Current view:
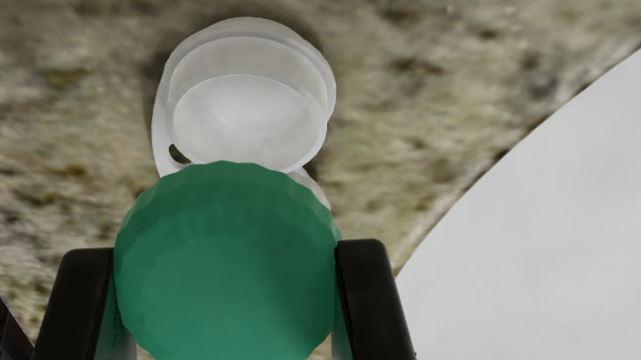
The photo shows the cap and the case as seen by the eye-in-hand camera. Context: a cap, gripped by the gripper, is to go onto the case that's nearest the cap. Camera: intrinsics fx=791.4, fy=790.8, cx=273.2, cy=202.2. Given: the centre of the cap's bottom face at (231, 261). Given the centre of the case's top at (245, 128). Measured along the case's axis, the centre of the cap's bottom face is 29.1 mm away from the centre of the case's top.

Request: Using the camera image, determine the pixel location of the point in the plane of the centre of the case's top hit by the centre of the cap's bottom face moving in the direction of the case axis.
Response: (246, 111)
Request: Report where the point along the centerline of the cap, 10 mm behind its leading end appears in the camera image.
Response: (225, 305)
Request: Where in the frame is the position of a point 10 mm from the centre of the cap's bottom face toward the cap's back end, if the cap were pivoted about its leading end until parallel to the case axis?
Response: (224, 324)
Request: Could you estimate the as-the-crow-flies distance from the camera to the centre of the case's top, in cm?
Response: 13.2 cm
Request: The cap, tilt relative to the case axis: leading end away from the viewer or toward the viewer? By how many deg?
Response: 22° away
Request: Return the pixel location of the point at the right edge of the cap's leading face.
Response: (344, 272)
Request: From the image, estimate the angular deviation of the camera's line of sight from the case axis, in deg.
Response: 47
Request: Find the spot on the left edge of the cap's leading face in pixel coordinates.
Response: (116, 249)
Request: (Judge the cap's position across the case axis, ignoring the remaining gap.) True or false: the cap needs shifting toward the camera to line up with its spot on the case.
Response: False
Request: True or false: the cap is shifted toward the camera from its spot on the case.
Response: True
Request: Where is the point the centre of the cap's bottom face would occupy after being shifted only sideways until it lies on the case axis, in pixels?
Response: (230, 276)
